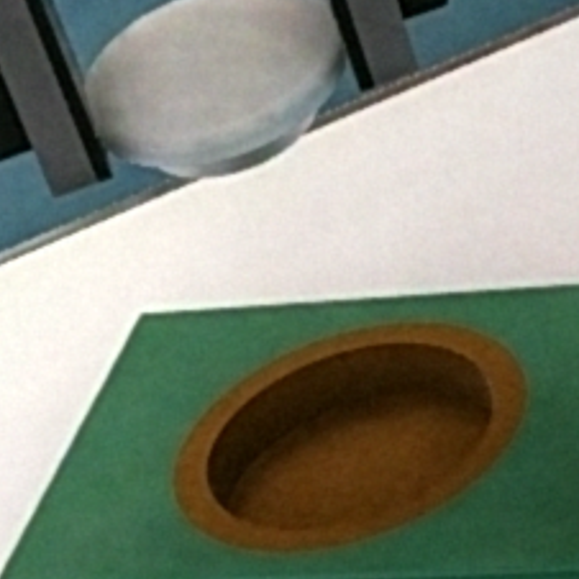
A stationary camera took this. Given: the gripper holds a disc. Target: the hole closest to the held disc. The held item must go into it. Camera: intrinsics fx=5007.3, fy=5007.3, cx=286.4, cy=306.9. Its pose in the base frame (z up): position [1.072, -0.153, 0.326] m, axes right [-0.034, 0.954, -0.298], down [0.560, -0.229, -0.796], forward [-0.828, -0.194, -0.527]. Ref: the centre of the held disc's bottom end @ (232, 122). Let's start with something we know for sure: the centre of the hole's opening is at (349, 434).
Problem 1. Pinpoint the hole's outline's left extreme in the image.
(208, 486)
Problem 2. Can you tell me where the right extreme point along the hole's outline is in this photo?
(489, 381)
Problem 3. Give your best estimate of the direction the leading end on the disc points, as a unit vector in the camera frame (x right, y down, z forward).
[0.28, 0.77, 0.58]
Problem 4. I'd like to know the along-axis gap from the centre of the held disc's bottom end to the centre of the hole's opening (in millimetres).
33.4
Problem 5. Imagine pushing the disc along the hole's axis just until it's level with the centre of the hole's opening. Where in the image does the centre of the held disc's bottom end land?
(323, 368)
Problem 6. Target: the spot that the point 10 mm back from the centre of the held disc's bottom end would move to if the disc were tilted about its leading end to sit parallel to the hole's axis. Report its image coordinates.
(203, 46)
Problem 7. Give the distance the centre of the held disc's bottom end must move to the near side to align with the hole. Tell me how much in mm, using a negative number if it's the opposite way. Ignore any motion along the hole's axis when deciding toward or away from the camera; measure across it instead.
14.2
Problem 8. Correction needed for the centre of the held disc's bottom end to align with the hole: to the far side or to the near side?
near side
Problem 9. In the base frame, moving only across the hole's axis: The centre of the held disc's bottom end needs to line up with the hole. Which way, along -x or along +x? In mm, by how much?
13.9 mm +x
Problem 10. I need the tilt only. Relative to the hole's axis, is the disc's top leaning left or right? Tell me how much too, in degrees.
0.4° right
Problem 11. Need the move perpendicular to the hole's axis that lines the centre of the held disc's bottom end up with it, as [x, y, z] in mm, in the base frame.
[13.9, 3.3, 0.0]
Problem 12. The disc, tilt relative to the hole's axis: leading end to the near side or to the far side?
far side
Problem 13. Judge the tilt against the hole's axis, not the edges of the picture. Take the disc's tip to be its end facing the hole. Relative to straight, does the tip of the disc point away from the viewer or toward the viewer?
away
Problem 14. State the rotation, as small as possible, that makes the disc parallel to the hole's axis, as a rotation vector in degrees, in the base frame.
[1, -3, 0]
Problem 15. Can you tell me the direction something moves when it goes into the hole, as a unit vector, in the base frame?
[0.00, 0.00, -1.00]
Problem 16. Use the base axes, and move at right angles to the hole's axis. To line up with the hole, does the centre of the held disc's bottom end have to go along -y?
no
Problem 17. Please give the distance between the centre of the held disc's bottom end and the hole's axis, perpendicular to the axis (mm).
14.2
